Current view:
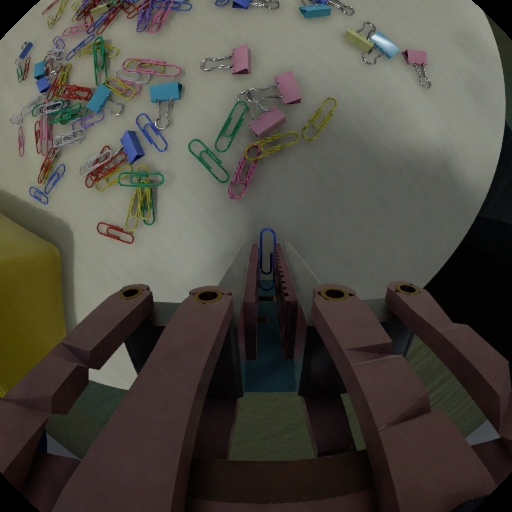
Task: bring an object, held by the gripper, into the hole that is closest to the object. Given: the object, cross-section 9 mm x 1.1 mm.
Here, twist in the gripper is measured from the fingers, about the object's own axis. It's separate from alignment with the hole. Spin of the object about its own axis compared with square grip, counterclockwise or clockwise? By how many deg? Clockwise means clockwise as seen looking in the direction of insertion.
clockwise, 8°
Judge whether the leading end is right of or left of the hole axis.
right
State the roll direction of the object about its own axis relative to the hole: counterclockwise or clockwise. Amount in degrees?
clockwise, 7°
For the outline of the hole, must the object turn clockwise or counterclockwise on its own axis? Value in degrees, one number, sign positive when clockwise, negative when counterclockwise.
-7
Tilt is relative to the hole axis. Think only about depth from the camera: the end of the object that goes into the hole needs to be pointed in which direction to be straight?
Toward the camera
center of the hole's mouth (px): (261, 298)
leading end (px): (266, 290)
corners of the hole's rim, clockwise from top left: (249, 296), (274, 296), (274, 300), (248, 300)
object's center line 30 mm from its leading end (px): (266, 235)
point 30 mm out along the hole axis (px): (261, 241)
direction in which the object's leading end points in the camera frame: [0.02, 0.90, 0.44]
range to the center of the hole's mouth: 12.0 cm
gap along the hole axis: 4.6 mm
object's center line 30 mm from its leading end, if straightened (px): (266, 232)
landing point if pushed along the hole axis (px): (266, 298)
